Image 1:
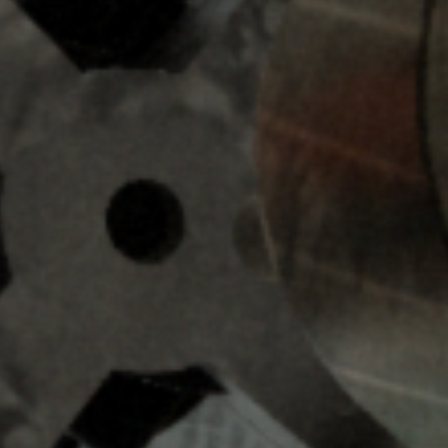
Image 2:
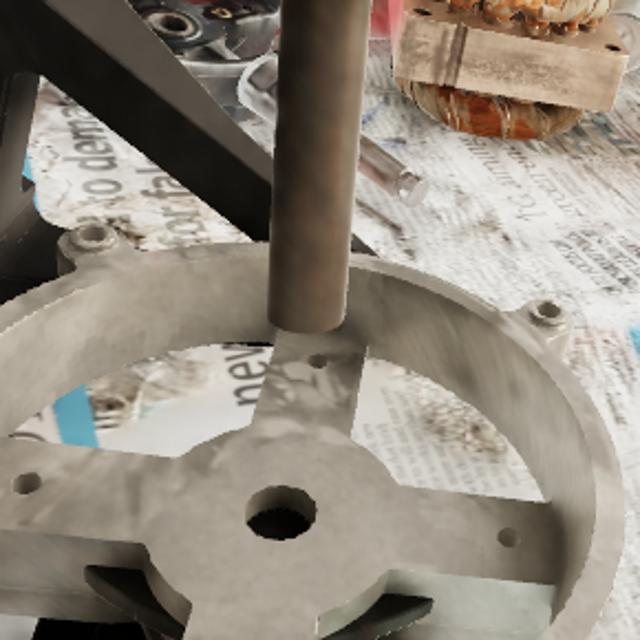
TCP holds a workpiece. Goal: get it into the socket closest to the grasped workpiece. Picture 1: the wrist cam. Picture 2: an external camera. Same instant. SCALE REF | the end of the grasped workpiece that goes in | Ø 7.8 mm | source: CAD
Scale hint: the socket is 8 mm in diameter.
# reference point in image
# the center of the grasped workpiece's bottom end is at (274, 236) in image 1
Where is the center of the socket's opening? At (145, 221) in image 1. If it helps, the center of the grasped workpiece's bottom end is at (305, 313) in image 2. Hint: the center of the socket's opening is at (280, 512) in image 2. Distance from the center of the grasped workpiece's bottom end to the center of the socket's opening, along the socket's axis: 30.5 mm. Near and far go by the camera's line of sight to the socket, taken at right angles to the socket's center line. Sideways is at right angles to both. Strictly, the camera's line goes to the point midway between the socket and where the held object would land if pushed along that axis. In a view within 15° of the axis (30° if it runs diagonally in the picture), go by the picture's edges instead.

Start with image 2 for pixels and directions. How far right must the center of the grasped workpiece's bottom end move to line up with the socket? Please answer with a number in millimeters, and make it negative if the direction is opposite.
0.4

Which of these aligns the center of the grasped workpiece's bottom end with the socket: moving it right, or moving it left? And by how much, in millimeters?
0.4 mm right

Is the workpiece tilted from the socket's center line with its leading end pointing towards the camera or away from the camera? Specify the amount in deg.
7 degrees towards

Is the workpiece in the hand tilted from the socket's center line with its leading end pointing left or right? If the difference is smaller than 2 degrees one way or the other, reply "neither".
right

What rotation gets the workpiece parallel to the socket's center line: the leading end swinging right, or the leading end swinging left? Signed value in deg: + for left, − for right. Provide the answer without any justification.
4
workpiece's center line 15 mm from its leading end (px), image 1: (357, 219)
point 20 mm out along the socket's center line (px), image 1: (227, 232)
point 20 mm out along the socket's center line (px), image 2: (298, 389)
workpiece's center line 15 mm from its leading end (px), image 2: (314, 181)
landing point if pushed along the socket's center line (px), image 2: (277, 511)
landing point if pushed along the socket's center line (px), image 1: (142, 218)

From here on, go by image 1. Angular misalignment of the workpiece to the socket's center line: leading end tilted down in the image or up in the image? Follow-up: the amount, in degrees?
8 degrees down
